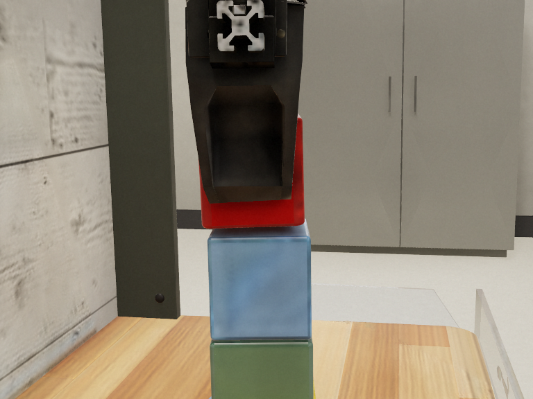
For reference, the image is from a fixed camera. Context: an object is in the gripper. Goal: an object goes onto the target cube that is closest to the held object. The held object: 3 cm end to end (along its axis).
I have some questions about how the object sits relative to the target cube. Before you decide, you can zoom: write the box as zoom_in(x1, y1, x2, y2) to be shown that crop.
zoom_in(150, 110, 370, 330)
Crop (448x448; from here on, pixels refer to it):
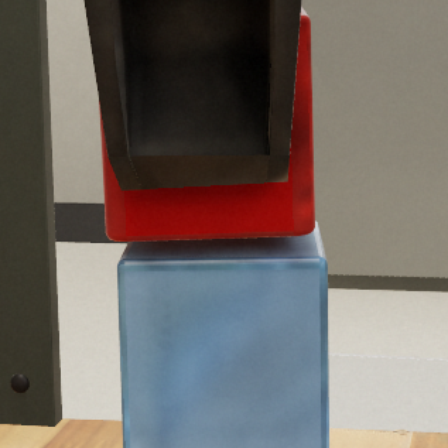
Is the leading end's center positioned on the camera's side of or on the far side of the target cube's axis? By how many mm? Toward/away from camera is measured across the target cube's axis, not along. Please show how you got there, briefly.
Leading end at [212, 217], target cube at [224, 237]
Gap along the axis ≈ 2.7 mm
Pushed straight on, it lands at [213, 235]
Its miss has a component of 2.7 px away from the camera
Scale that way ≈ 1.37 px/mm
Offset = 2.7 / 1.37 = 2.0 mm
=> far side, 2.0 mm
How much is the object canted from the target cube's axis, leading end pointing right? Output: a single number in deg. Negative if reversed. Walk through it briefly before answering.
Leading end at [212, 217]
10 mm back along its center line: [210, 150]
If it were straight, that would be at [211, 149]
The difference has a component of 1.2 px left
At about 6.89 px/mm, that's 1.2 / 6.89 = 0.2 mm
Its tail end leans asin(0.2 / 10) = 1° that way, so its leading end points right
=> 1
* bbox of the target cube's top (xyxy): [114, 217, 328, 261]
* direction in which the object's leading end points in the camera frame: [0.03, 0.98, 0.19]
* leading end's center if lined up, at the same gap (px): [224, 219]
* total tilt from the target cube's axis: 2°
